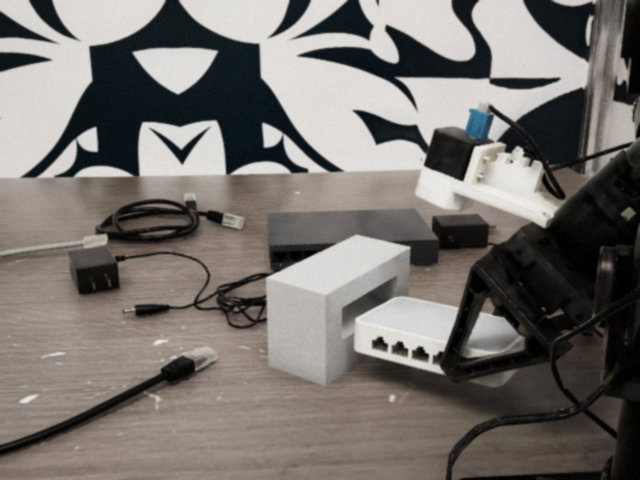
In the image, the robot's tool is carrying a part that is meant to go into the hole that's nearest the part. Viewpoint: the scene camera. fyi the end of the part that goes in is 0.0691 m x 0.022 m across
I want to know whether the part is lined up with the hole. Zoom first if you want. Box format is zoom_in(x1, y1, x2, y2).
zoom_in(290, 200, 570, 480)
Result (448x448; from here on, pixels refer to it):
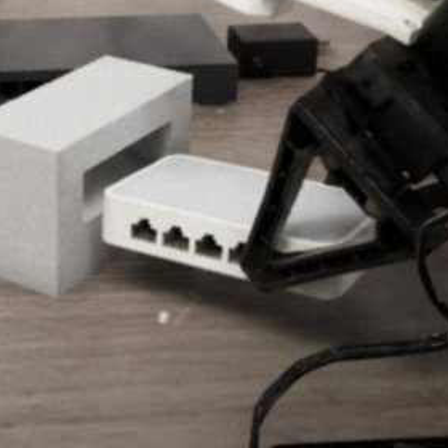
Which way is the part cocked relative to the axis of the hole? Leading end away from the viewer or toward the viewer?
toward
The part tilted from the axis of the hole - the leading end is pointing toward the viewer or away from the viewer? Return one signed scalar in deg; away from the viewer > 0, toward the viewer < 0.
-2
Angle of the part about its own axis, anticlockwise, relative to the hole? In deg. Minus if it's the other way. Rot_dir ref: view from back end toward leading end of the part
-6
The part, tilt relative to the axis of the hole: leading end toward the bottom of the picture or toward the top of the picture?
down
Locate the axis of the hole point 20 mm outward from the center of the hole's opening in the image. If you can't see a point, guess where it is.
(168, 181)
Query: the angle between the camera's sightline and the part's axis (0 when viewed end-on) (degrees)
64
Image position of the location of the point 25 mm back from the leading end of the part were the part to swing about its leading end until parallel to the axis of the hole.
(186, 209)
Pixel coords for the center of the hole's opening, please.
(129, 170)
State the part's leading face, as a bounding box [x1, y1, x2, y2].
[99, 153, 170, 238]
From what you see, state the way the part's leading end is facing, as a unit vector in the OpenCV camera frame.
[-0.84, -0.15, 0.53]
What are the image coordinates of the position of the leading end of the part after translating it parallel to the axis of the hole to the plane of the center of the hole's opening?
(122, 190)
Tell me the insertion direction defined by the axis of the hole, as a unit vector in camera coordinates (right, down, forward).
[-0.81, -0.19, 0.56]
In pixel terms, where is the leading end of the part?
(136, 194)
